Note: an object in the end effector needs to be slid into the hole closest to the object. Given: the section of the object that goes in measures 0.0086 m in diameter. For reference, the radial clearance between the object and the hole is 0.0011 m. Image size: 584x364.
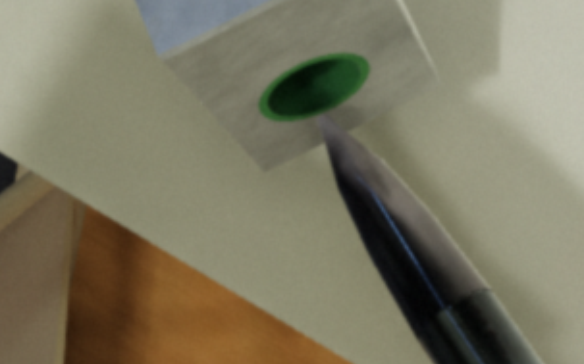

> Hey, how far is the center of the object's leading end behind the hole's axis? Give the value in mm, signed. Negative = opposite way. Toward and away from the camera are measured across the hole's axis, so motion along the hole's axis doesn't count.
-4
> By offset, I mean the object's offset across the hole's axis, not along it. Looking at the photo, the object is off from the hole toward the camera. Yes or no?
Yes
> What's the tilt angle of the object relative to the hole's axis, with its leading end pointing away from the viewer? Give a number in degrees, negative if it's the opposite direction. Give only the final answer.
+1
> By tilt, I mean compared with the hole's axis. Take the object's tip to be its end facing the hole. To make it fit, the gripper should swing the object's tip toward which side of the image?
Right
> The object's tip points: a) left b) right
a
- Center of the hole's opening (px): x=314, y=88
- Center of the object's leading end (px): x=322, y=117
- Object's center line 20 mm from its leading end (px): x=423, y=265
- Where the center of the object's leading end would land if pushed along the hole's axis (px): x=303, y=75
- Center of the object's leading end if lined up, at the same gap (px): x=333, y=129
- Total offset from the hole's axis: 4 mm
